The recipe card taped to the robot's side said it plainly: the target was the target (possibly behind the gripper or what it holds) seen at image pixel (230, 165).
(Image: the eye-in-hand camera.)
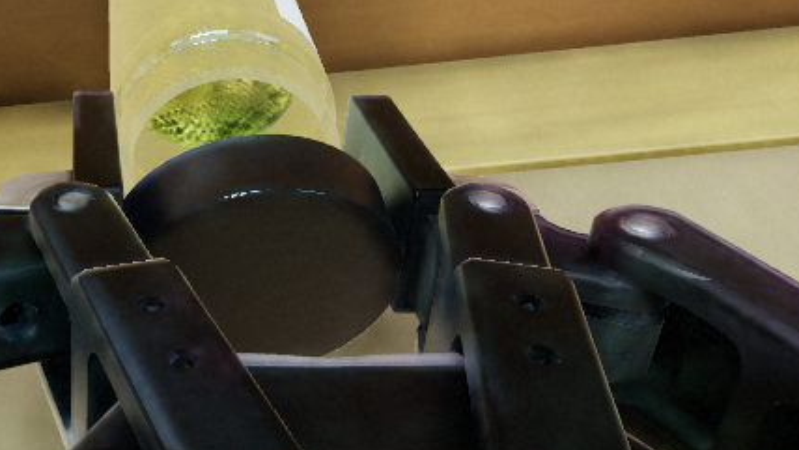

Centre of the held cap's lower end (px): [245, 233]
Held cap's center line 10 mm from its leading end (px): [256, 282]
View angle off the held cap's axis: 50°
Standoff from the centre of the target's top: 15.6 mm
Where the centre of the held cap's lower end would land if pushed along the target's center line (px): [234, 178]
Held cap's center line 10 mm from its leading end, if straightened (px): [254, 274]

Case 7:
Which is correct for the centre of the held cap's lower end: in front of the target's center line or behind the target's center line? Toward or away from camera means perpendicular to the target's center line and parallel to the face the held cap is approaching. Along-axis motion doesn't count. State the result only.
Behind

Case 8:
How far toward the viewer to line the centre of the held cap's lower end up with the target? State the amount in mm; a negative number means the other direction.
+2.9

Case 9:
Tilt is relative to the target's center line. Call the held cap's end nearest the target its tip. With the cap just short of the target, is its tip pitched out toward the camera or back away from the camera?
Out toward the camera

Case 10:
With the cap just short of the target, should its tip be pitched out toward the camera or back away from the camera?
Back away from the camera
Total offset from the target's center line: 2.9 mm
